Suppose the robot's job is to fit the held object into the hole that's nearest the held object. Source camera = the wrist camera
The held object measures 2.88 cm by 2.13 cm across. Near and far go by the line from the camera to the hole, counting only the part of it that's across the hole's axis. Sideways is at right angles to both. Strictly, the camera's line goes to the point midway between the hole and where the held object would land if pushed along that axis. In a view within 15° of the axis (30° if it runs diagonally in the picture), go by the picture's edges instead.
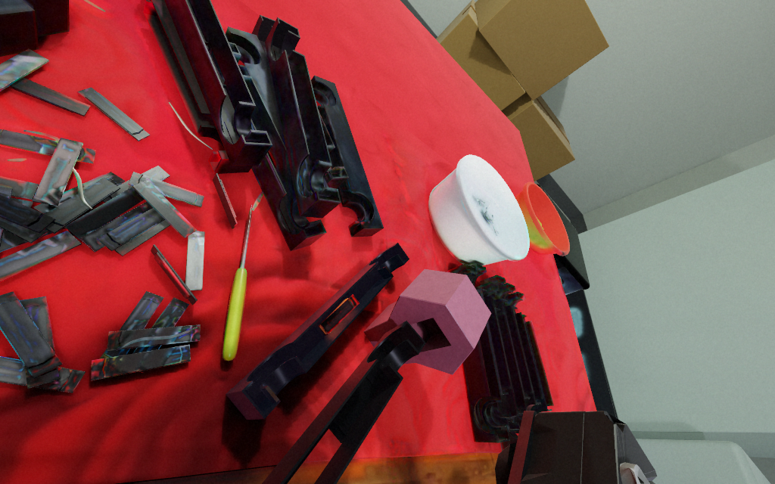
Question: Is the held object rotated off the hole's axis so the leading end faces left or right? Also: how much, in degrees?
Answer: Left, 1°
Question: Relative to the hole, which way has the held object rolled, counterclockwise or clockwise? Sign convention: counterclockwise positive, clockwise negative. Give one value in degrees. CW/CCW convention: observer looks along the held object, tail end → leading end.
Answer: +9
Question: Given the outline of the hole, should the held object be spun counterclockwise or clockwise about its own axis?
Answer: Clockwise
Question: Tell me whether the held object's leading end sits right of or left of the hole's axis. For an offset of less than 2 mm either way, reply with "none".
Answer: Left
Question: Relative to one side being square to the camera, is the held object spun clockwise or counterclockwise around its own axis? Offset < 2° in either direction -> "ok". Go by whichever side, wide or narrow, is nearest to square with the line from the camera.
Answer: Clockwise
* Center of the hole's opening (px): [426, 335]
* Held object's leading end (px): [404, 337]
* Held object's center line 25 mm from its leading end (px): [387, 360]
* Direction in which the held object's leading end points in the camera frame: [0.51, -0.40, 0.76]
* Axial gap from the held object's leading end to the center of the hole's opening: 14 mm
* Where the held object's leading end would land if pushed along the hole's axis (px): [413, 326]
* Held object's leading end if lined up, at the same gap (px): [417, 347]
